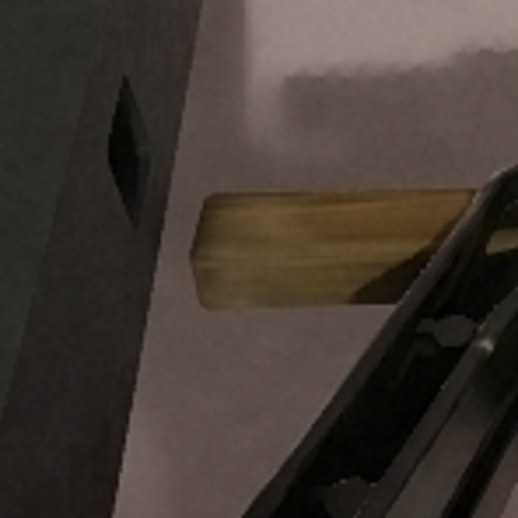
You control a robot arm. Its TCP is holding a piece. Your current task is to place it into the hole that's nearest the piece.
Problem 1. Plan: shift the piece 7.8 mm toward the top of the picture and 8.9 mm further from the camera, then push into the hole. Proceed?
No. That move goes the wrong way. Tilt the piece's tail end 7° toward the top of the picture, pivoting on its leading end. Move the piece 7.8 mm toward the top of the picture and 8.9 mm nearer to the camera. Then slide it straight in.
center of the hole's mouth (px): (130, 152)
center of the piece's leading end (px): (199, 251)
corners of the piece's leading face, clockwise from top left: (202, 189), (213, 245), (197, 314), (184, 257)
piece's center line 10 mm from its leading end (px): (331, 248)
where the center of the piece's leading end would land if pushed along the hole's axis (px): (171, 255)
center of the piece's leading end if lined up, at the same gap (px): (161, 147)
